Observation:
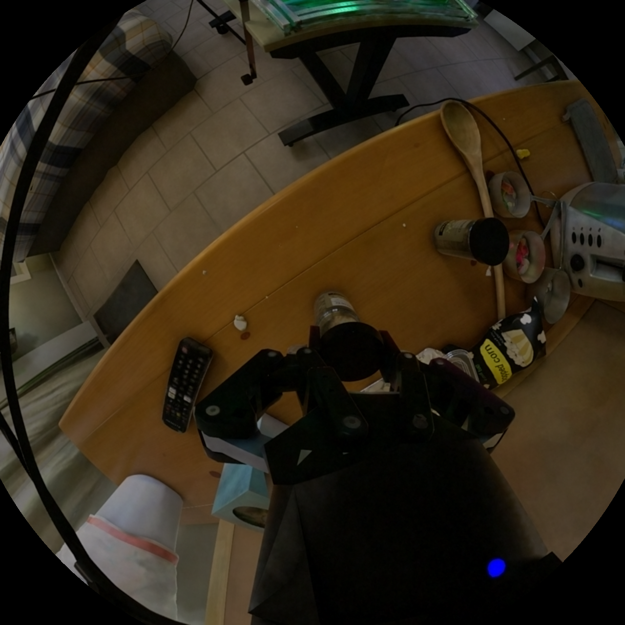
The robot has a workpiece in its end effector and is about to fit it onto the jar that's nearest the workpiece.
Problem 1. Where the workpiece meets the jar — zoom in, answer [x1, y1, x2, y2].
[260, 240, 410, 390]
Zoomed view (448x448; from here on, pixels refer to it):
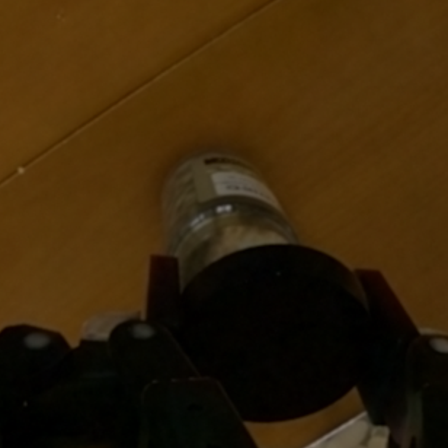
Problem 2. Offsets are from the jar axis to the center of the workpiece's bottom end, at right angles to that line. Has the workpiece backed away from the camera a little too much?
No
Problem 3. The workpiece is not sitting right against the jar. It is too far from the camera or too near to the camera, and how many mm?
Too near to the camera, by 4 mm.
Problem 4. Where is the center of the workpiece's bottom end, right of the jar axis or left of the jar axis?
right
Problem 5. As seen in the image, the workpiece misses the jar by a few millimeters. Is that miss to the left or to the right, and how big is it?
To the right, 4 mm
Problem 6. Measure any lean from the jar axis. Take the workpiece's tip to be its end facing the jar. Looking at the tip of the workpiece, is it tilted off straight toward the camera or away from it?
Toward
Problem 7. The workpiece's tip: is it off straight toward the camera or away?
Toward, by 13°.
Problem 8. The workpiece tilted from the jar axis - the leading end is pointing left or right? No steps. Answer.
right
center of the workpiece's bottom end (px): (270, 323)
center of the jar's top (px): (240, 290)
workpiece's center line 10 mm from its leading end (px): (275, 354)
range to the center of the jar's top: 19.0 cm
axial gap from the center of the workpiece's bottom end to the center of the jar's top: 31 mm
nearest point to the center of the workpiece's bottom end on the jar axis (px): (256, 345)
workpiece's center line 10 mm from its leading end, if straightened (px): (278, 344)
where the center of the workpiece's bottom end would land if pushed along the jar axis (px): (252, 271)
